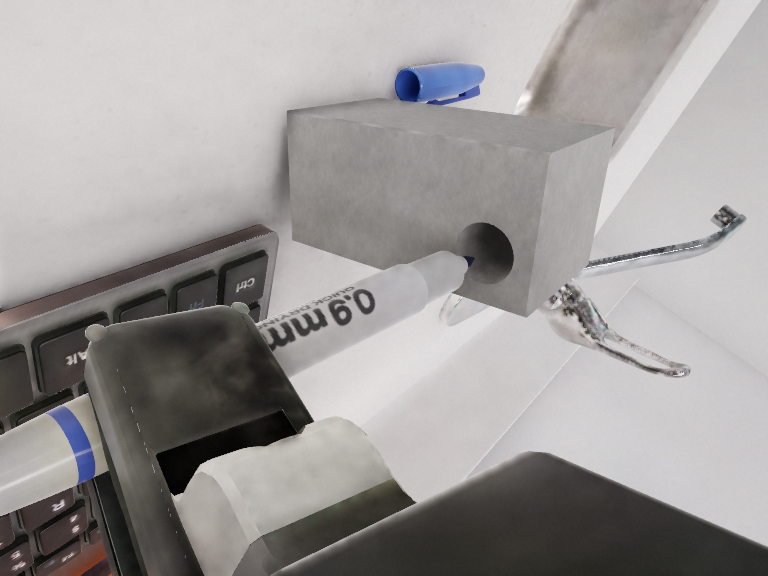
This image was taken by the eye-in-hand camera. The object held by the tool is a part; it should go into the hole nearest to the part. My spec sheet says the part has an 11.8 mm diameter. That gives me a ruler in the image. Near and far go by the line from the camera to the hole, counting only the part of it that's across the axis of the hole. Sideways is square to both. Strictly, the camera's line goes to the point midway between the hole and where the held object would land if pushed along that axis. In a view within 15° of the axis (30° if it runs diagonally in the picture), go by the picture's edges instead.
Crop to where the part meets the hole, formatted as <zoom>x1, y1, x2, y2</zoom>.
<zoom>340, 160, 550, 370</zoom>
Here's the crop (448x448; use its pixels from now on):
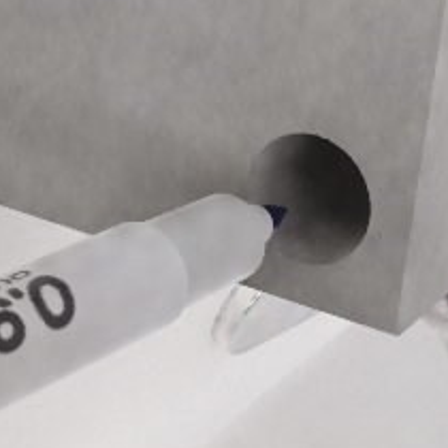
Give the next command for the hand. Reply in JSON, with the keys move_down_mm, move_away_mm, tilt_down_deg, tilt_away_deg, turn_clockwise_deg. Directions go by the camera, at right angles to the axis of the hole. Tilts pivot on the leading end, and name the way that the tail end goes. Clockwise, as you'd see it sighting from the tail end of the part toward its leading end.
{"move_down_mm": 0.3, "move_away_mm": -1.7, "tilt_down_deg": 3, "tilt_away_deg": 1, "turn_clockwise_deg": 0}
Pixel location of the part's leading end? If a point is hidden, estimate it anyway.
(284, 210)
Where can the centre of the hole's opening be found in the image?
(306, 200)
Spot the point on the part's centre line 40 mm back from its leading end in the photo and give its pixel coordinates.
(82, 303)
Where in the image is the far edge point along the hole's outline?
(258, 229)
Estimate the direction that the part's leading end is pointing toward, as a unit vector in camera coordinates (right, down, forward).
[0.62, -0.27, 0.74]
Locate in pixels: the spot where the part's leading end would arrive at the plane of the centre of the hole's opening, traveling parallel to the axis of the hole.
(295, 204)
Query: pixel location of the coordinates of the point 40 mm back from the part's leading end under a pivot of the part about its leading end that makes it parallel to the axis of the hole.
(88, 326)
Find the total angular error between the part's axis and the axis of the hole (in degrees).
4°
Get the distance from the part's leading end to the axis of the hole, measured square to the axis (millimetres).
1.8 mm
